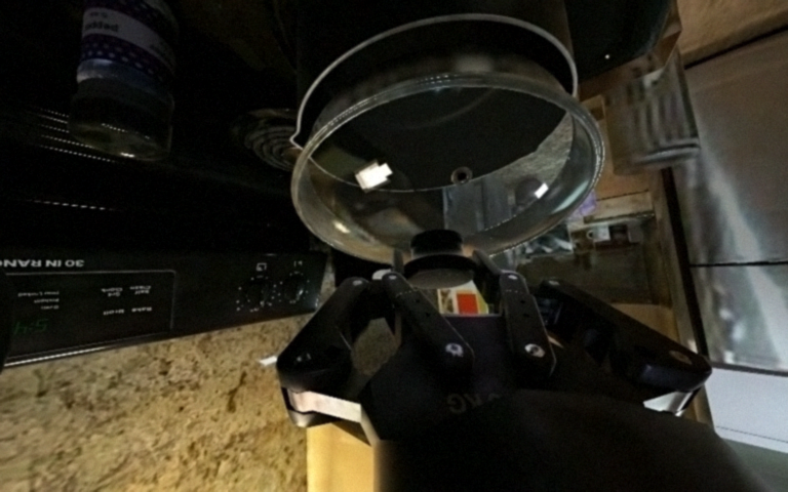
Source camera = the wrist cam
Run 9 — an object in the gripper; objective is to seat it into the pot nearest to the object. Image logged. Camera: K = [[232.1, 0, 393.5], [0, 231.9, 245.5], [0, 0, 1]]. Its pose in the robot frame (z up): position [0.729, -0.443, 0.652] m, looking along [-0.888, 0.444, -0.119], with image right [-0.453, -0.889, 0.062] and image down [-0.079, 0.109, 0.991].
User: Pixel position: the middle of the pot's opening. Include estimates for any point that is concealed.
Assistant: [426, 147]
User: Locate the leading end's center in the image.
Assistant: [430, 188]
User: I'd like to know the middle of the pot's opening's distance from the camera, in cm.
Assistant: 21.7 cm
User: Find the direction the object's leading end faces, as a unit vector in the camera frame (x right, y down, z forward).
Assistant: [0.00, -0.90, 0.43]
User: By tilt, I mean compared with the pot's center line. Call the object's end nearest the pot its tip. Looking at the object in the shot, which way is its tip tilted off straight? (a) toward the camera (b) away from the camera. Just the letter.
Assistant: b
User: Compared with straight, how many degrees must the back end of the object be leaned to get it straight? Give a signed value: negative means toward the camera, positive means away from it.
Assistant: +19°
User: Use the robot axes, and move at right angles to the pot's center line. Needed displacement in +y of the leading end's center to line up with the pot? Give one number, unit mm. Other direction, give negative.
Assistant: 1
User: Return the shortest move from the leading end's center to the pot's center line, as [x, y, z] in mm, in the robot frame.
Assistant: [0.2, 1.0, 0.0]
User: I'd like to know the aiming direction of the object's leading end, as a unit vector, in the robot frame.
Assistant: [-0.31, 0.10, -0.94]
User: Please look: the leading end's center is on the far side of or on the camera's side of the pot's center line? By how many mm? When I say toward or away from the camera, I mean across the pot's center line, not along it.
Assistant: 0 mm
